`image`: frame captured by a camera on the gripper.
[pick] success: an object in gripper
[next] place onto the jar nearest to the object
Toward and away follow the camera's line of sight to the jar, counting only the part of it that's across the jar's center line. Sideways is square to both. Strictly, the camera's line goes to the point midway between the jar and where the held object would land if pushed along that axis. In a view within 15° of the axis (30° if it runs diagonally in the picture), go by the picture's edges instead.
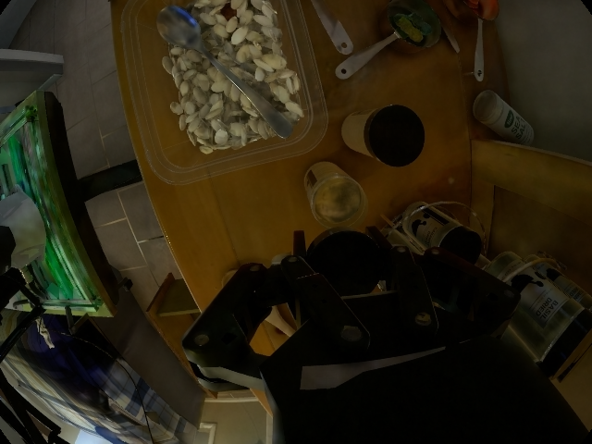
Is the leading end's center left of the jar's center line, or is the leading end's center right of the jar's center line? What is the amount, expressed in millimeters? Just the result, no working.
Left, 16.8 mm

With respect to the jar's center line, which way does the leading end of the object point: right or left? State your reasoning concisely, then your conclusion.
Leading end at [341, 262]
10 mm back along its center line: [345, 268]
If it were straight, that would be at [345, 271]
The difference has a component of 1.7 px right
At about 1.79 px/mm, that's 1.7 / 1.79 = 0.9 mm
Its rear end leans asin(0.9 / 10) = 5° that way, so its leading end points left
So: Left

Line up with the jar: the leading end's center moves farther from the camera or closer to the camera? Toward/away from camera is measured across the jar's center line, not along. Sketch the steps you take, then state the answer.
Leading end at [341, 262], jar at [342, 208]
Gap along the axis ≈ 39.7 mm
Pushed straight on, it lands at [329, 234]
Its miss has a component of 16.9 px farther from the camera
Scale that way ≈ 1.26 px/mm
Offset = 16.9 / 1.26 = 13.4 mm
So: Closer

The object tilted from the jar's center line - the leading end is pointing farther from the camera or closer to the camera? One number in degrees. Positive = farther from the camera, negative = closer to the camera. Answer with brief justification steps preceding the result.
Leading end at [341, 262]
10 mm back along its center line: [345, 268]
If it were straight, that would be at [345, 271]
The difference has a component of 2.4 px closer to the camera
At about 1.44 px/mm, that's 2.4 / 1.44 = 1.7 mm
Its rear end leans asin(1.7 / 10) = 10° that way, so its leading end points farther from the camera
So: +10

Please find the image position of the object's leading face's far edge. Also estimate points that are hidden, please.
[356, 290]

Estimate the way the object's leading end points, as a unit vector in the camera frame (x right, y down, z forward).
[-0.05, -0.19, 0.98]

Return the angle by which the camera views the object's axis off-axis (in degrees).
24°
